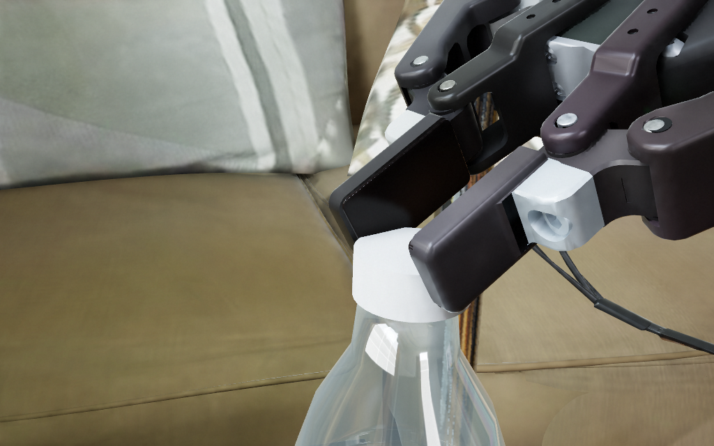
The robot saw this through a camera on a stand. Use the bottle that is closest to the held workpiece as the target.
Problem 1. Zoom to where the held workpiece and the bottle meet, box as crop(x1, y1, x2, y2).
crop(300, 200, 490, 390)
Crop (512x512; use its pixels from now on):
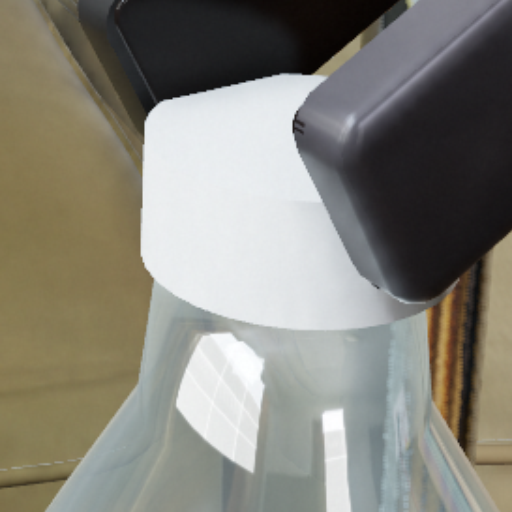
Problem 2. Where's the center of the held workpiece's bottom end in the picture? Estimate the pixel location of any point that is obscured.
(300, 252)
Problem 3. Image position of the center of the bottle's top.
(289, 287)
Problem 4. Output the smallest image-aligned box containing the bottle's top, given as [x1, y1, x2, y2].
[152, 227, 426, 356]
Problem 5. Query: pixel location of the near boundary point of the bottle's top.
(285, 355)
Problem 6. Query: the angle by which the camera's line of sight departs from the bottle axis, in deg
63°
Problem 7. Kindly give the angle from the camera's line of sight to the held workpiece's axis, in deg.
64°
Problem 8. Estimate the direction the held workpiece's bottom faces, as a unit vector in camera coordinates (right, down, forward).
[-0.03, 0.93, 0.35]
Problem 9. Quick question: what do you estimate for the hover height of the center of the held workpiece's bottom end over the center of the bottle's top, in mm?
2.8 mm
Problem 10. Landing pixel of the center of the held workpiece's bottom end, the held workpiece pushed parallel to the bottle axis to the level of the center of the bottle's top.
(298, 280)
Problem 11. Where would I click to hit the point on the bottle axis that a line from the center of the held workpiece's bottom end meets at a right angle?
(290, 259)
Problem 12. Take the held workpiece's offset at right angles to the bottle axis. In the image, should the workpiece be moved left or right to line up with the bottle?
Left
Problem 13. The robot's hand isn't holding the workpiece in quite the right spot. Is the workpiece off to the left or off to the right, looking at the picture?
It's off to the right.
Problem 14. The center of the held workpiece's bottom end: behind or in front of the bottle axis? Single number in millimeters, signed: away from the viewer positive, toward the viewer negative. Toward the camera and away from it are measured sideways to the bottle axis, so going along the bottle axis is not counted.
1.5
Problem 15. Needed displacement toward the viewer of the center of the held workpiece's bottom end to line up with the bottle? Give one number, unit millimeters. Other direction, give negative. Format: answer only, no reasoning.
1.5
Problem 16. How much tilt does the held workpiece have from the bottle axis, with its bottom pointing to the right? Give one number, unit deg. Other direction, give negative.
-1
